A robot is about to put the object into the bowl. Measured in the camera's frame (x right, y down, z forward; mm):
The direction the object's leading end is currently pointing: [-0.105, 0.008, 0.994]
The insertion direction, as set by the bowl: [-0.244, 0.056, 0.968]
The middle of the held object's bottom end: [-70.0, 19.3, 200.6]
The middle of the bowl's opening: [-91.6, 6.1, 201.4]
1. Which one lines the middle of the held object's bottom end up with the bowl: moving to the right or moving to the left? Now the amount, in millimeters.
left, 21 mm
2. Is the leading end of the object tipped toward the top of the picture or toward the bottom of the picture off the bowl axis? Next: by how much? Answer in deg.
up, 3°
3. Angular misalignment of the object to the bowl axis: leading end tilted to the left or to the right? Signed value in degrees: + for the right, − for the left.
+8
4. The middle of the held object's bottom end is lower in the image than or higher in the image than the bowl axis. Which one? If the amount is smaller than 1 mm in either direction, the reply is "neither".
lower
